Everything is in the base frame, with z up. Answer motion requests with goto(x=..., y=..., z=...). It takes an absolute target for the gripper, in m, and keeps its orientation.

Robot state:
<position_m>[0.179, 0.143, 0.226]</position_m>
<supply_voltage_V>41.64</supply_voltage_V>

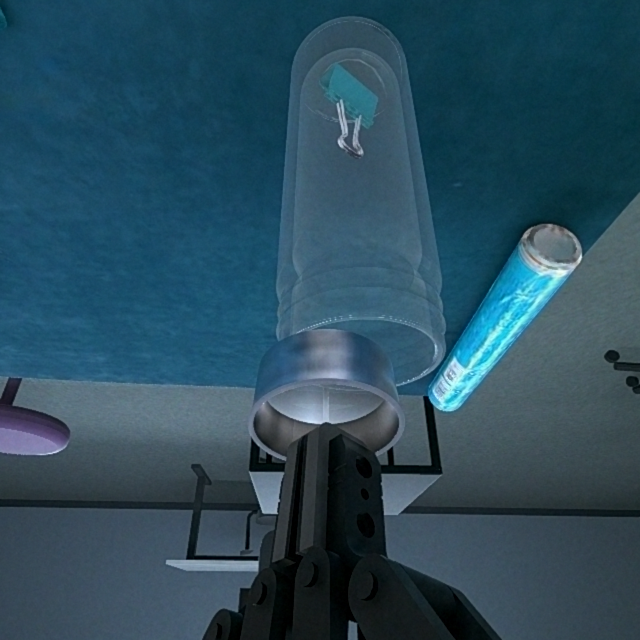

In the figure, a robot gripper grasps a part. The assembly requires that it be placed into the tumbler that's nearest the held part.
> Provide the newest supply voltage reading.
41.64 V
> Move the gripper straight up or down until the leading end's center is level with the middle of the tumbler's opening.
goto(x=0.179, y=0.143, z=0.218)
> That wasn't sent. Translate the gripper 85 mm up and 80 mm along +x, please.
goto(x=0.259, y=0.143, z=0.311)
